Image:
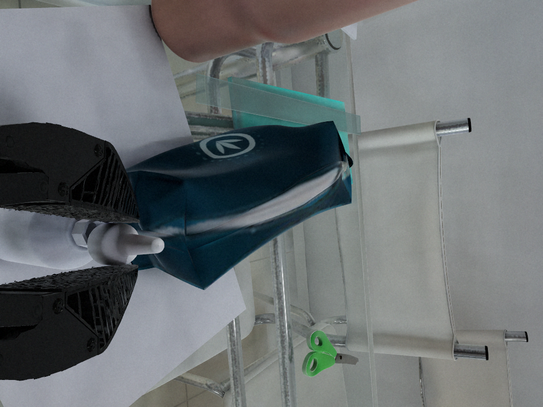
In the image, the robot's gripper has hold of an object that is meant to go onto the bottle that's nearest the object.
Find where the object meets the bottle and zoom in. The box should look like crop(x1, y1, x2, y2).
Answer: crop(40, 180, 160, 300)
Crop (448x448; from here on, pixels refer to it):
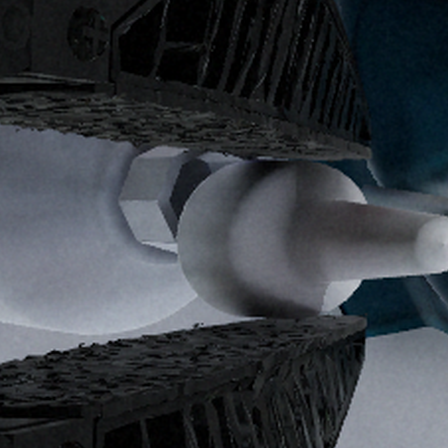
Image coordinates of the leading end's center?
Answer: (249, 237)
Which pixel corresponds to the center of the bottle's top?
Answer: (216, 196)
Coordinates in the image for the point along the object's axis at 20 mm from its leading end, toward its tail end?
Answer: (334, 240)
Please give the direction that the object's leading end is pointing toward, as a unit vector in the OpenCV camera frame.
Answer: [-0.75, 0.05, 0.66]
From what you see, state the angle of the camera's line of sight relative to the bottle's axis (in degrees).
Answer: 25 degrees
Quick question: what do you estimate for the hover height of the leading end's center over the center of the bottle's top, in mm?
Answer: 4 mm
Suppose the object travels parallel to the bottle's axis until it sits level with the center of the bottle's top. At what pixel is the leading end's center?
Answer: (236, 237)
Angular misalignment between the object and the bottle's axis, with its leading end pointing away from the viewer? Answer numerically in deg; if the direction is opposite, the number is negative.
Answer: -1
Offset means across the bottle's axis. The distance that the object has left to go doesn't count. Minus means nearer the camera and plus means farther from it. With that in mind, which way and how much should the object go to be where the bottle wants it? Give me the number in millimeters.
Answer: -3 mm
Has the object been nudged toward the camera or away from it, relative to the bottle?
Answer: Away from it
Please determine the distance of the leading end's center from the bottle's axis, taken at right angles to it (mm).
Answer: 6 mm
